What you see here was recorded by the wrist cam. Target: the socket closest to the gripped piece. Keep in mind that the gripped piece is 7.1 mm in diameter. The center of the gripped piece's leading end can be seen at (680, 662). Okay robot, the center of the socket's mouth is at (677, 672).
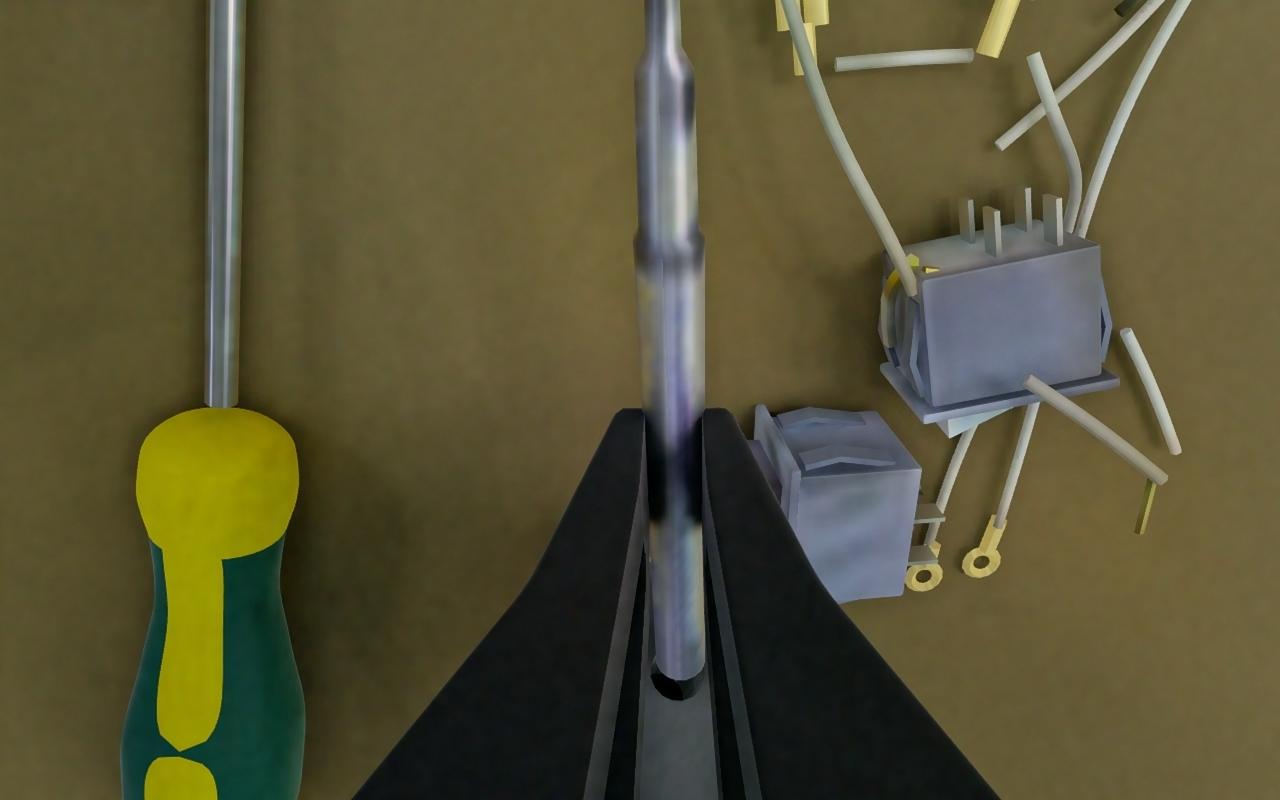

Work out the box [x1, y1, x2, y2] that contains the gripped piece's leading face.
[656, 642, 705, 683]
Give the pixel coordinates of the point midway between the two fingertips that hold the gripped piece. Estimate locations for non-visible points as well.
(674, 442)
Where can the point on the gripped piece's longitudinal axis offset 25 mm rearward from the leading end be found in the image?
(677, 545)
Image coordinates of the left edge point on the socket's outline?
(650, 671)
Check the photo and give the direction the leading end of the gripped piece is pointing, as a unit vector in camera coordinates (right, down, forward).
[0.05, 0.79, 0.61]
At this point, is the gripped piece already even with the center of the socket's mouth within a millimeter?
no
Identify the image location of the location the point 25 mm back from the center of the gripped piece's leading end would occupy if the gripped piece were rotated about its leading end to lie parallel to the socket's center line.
(715, 614)
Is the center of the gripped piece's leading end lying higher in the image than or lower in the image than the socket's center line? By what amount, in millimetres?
0 mm
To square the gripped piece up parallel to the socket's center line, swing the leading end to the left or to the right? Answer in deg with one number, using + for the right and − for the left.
-9
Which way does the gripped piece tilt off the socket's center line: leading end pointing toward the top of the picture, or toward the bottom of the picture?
down
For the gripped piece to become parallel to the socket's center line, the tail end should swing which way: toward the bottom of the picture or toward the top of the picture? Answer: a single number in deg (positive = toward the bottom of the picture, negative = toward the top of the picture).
22
